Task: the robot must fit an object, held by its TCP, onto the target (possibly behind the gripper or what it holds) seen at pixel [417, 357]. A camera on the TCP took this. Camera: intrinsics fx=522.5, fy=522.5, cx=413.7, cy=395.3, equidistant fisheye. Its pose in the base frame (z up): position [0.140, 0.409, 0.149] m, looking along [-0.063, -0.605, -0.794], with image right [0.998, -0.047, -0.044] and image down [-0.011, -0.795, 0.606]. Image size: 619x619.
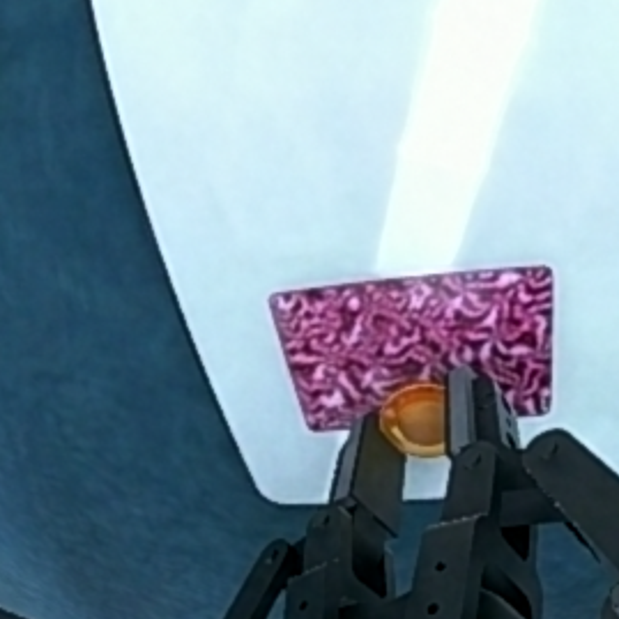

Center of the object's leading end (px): (427, 415)
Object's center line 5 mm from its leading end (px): (426, 425)
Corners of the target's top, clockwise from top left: (264, 294), (554, 264), (551, 415), (308, 433)
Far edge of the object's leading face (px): (425, 448)
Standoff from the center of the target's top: 11.3 mm
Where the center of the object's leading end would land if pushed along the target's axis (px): (428, 393)
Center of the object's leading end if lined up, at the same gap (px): (415, 378)
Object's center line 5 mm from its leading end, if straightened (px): (427, 425)
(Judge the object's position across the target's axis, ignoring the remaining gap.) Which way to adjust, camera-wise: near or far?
Near.
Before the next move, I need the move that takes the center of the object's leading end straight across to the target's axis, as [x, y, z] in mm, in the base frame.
[-3.1, 14.5, 0.0]
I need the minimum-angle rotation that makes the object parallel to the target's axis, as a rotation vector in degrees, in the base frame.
[-1, 0, 0]
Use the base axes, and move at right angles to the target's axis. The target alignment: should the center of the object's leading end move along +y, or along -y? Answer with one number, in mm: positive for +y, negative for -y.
14.5
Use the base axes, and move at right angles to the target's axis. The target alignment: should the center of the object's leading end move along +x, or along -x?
-x
